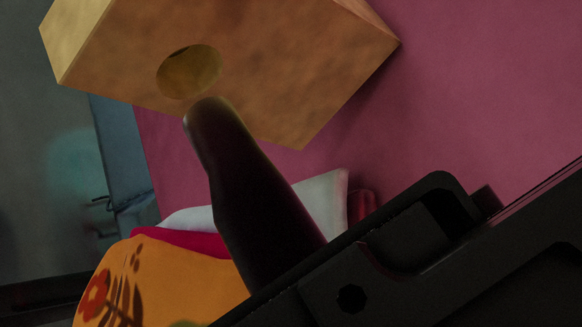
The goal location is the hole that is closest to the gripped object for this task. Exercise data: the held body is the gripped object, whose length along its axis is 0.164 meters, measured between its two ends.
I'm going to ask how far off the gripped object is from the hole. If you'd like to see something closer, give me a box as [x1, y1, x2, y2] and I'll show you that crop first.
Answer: [70, 10, 370, 310]
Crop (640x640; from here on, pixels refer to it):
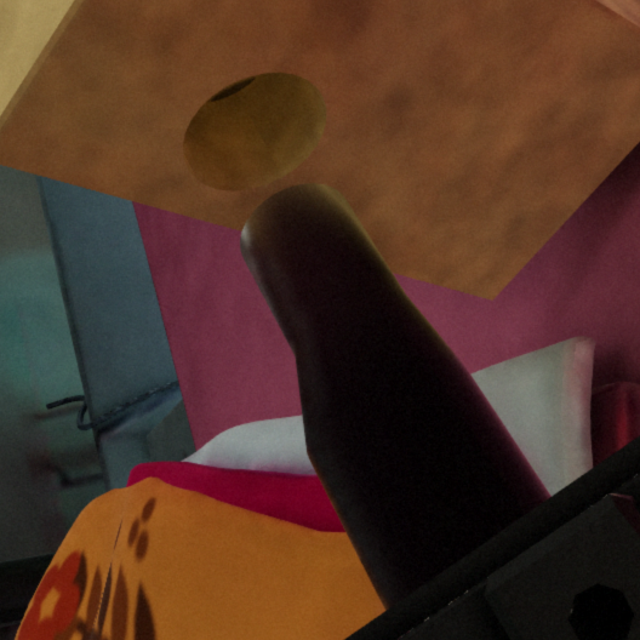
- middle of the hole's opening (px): (256, 133)
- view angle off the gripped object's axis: 45 deg
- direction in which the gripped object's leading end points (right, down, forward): [-0.42, -0.68, 0.60]
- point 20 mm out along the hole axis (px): (301, 219)
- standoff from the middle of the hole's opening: 20.2 mm
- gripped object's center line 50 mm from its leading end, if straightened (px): (433, 491)
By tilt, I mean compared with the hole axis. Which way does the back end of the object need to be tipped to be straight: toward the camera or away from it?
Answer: The back end needs to be tipped away from the camera.
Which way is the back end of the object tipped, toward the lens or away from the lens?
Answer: Toward the lens
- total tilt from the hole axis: 5 deg
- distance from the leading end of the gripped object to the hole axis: 1.7 mm
